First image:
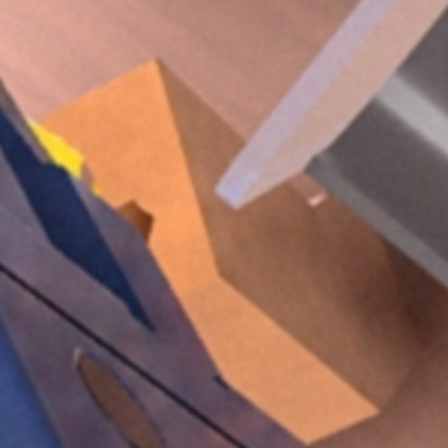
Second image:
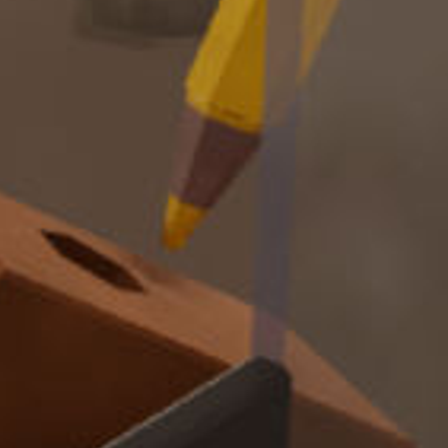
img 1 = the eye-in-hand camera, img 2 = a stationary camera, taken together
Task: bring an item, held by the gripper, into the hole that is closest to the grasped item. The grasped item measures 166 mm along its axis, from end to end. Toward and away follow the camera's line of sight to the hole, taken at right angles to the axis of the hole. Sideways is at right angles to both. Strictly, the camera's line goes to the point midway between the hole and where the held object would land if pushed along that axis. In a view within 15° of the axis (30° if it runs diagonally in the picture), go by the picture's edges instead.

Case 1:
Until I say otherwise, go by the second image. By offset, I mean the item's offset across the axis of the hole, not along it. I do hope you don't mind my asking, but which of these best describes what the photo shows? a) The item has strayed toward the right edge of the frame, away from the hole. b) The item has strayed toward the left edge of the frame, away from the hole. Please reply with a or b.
a
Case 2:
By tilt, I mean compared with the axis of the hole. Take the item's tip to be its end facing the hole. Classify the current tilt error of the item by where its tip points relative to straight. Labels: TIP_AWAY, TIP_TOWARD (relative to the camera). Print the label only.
TIP_AWAY
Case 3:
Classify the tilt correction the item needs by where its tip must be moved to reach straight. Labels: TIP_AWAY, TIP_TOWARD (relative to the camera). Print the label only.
TIP_TOWARD
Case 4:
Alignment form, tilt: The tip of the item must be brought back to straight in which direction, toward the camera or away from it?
The tip must be brought back 7° toward the camera.
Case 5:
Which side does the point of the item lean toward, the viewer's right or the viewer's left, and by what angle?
The viewer's right, 8°
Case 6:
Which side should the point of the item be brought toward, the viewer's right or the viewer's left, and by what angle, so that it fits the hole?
The viewer's left, 8°
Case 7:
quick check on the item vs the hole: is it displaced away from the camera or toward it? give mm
away from the camera, 4 mm
